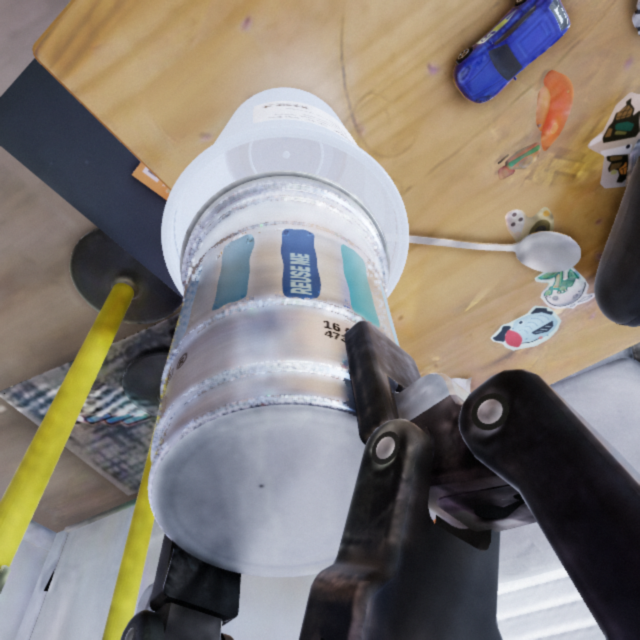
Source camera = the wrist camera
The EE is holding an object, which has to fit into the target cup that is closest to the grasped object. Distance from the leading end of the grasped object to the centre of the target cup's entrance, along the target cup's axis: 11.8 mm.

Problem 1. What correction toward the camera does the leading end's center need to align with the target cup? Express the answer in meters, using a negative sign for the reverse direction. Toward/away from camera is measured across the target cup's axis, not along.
0.004

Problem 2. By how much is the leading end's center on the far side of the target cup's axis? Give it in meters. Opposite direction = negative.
0.004
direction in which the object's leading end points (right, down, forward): [-0.06, -0.53, 0.85]
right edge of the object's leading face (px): [389, 274]
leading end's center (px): [286, 274]
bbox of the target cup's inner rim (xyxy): [168, 134, 402, 341]
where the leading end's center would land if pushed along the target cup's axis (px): [286, 261]
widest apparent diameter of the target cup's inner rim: 236 px
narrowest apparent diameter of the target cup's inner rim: 207 px

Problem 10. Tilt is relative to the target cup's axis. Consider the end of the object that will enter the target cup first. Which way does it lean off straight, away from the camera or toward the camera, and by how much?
Away from the camera, 6°

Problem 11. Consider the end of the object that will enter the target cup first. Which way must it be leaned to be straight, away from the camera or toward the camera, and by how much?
Toward the camera, 6°
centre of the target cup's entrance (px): [287, 253]
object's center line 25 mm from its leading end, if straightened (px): [287, 307]
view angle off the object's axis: 26°
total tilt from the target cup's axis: 6°
